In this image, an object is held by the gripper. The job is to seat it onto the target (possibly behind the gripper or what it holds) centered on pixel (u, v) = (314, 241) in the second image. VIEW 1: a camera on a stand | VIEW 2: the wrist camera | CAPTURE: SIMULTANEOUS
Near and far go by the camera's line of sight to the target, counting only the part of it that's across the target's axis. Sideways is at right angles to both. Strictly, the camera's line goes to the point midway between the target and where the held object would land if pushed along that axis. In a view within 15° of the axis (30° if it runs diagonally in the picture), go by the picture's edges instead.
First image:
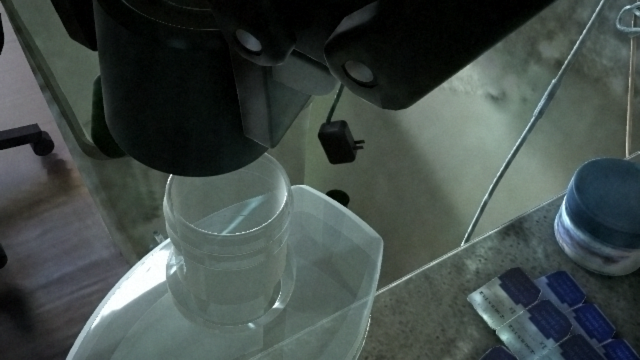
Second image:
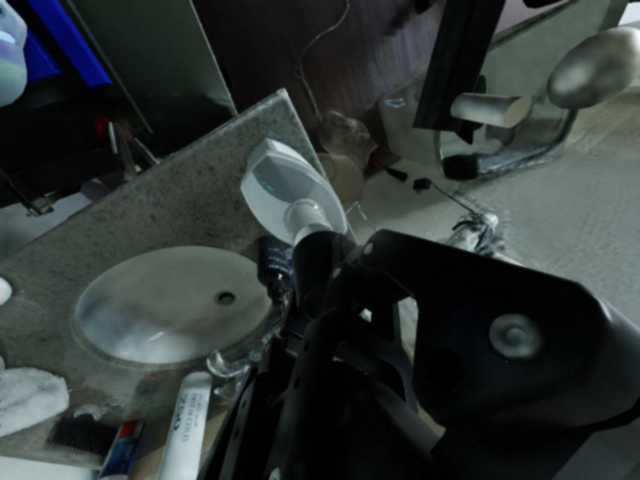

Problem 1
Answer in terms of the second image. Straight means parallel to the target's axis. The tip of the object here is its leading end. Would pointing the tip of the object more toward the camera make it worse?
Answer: Yes
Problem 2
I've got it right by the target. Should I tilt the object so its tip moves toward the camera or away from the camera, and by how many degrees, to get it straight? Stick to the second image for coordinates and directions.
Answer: Tip away from the camera, 3°
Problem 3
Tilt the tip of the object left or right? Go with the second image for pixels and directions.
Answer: Left
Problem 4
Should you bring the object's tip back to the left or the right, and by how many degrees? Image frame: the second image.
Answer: The left, 6°
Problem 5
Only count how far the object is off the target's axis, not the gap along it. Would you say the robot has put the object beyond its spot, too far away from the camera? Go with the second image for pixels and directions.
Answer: No
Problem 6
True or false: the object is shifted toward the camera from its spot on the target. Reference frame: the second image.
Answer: True
